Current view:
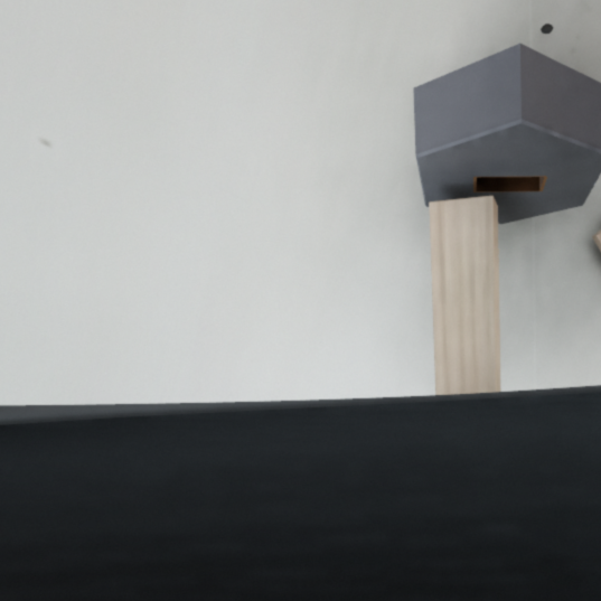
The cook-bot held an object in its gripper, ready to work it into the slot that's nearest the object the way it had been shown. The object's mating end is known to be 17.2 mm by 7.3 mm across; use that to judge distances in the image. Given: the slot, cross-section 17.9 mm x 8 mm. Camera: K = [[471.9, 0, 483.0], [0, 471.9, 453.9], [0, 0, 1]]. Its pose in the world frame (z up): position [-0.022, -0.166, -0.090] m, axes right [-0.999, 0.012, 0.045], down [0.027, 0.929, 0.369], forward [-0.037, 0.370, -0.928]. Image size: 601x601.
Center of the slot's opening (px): (509, 184)
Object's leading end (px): (463, 203)
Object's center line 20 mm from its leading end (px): (466, 281)
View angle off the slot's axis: 65°
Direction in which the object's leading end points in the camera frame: [-0.02, -0.99, -0.14]
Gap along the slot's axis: 6.3 mm
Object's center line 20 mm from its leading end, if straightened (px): (465, 280)
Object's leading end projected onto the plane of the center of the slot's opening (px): (463, 178)
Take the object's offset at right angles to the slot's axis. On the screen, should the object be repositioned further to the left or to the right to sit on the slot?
It should be repositioned further to the right.
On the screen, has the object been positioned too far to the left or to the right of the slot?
It has been positioned too far to the left.
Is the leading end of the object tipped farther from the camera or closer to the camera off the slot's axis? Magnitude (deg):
3° closer
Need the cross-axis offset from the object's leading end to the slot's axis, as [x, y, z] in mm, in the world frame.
[-12.5, 1.0, -3.5]
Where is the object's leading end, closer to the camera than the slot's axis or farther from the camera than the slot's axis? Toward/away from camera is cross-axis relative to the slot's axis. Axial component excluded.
Closer
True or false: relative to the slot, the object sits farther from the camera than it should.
False
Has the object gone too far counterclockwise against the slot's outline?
Yes
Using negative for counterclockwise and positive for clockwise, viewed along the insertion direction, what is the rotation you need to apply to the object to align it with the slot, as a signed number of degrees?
+14°
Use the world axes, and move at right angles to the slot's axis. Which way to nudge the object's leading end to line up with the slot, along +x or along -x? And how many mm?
12.5 mm -x
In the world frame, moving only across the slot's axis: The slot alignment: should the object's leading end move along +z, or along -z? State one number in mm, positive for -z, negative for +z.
+3.5
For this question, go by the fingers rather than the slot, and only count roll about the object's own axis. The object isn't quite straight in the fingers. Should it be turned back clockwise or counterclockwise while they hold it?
It should be turned back clockwise, 13 degrees.
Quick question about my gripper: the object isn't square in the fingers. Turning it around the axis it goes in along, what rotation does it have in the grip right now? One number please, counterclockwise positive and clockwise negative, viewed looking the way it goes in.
13°
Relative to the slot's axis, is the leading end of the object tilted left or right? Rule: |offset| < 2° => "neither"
neither
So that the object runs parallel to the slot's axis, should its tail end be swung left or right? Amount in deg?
0°
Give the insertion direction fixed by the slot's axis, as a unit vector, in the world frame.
[0.00, -0.96, -0.29]
